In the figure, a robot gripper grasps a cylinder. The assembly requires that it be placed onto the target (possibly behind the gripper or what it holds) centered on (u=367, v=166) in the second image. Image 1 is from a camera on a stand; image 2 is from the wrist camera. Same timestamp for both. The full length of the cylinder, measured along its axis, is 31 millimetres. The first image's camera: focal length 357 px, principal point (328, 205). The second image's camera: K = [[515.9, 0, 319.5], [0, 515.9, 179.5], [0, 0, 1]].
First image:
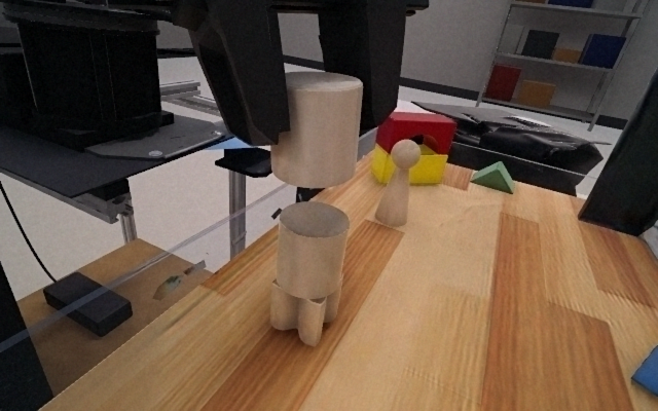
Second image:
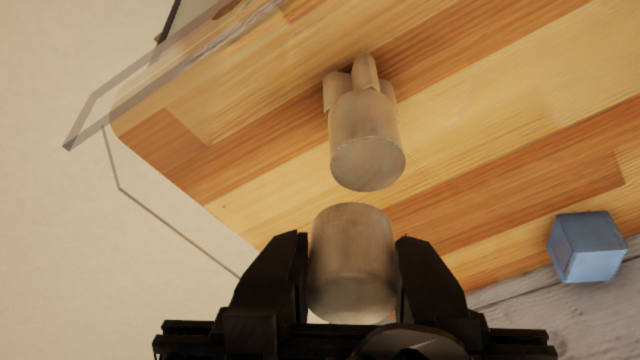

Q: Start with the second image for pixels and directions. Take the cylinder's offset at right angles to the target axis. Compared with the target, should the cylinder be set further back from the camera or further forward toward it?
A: Further forward

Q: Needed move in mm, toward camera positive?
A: 6.4 mm

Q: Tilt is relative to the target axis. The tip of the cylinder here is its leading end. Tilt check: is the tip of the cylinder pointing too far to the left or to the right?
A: right

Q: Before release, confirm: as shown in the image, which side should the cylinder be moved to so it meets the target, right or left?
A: Right

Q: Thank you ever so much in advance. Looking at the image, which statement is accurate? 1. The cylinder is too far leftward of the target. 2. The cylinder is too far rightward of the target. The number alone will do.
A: 1

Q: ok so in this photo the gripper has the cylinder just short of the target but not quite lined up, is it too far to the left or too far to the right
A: too far to the left

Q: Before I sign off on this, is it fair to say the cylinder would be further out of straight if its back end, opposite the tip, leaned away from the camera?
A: No
